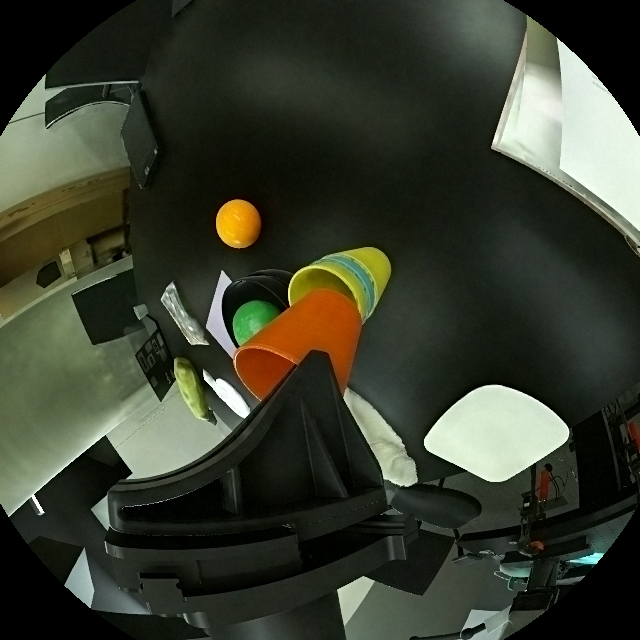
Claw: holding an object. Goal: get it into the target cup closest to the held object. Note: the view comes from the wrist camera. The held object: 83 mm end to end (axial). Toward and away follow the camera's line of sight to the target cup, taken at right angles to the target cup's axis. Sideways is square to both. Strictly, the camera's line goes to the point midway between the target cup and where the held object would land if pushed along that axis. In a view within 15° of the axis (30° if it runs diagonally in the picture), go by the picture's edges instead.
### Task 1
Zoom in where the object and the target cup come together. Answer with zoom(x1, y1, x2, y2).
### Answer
zoom(280, 210, 460, 390)
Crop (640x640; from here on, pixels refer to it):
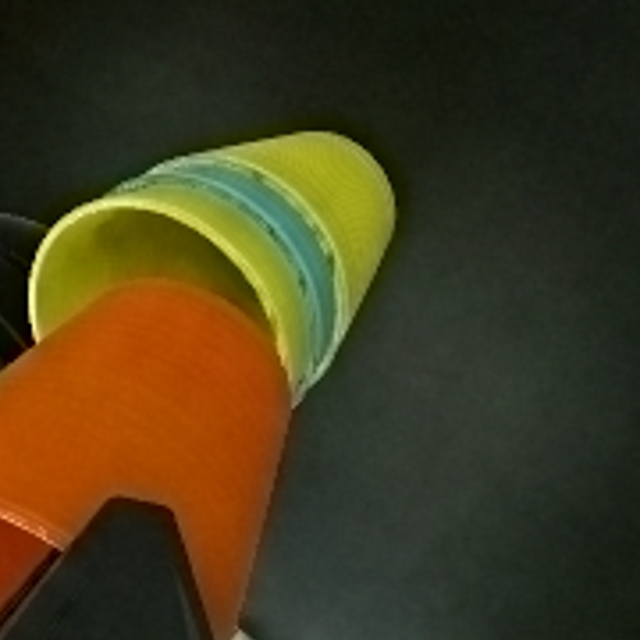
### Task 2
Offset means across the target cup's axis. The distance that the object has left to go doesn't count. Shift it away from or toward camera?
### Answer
Away
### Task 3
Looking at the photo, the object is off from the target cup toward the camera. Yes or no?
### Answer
Yes
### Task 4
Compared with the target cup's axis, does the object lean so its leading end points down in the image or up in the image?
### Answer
Up
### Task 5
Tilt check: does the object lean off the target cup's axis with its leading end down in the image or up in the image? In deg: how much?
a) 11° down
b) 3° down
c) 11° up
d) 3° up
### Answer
c
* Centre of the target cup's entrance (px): [148, 343]
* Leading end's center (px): [183, 374]
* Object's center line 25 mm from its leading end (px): [139, 441]
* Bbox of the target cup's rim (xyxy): [36, 207, 278, 465]
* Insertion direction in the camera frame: [0.53, -0.46, 0.71]
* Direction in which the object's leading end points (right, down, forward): [0.42, -0.60, 0.68]
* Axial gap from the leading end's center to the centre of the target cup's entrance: 11.5 mm
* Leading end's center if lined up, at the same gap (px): [124, 363]
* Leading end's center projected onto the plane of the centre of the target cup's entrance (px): [206, 353]
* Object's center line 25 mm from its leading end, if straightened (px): [125, 425]
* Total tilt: 11°
